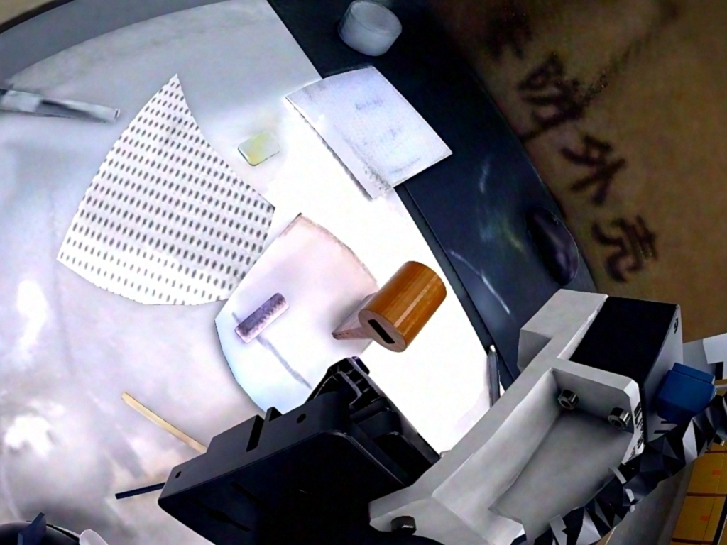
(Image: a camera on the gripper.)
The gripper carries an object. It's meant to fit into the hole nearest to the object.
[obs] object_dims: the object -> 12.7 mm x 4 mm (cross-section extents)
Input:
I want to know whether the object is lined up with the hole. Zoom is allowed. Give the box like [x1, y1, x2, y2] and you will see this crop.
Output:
[340, 280, 440, 380]
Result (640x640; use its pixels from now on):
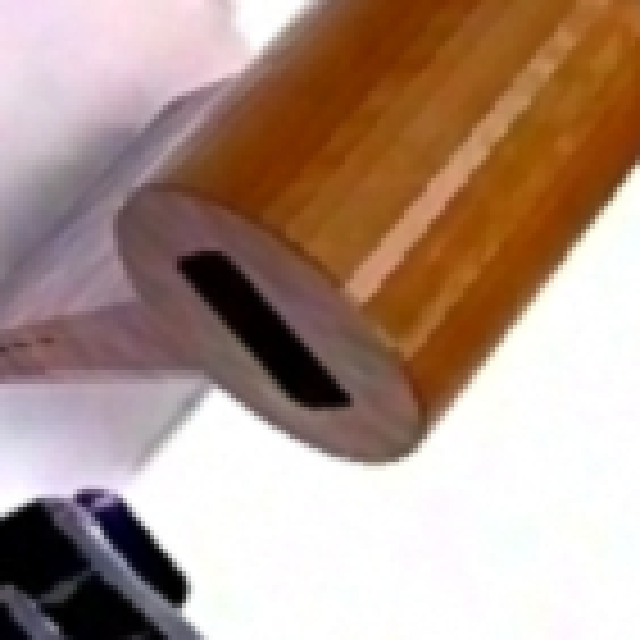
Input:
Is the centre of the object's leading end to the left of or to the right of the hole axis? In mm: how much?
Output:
Right, 3.3 mm
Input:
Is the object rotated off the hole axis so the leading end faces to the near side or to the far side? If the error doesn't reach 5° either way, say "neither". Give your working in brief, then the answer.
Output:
If it were straight, the object would be seen about 72° from end-on
It's seen about 73° from end-on
Its back end leans 73 - 72 = 1° to the far side, so its leading end points to the near side
Answer: neither
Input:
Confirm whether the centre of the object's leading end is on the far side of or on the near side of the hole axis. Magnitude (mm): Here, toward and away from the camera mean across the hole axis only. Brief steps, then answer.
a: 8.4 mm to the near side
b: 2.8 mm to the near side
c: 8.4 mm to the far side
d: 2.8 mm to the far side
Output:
Leading end at (144, 533), hole at (262, 332)
Gap along the axis ≈ 18.7 mm
Pushed straight in, it lands at (284, 369)
Its miss has a component of 13.7 px to the far side
Scale that way ≈ 4.81 px/mm
Offset = 13.7 / 4.81 = 2.8 mm
Answer: d
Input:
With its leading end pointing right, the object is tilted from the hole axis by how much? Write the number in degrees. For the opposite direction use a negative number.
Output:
0
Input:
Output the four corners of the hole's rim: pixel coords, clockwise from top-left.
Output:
(168, 258), (221, 248), (358, 406), (301, 410)
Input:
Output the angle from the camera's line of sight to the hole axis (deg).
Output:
67°
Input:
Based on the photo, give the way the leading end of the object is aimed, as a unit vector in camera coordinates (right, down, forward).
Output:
[0.62, -0.62, 0.47]
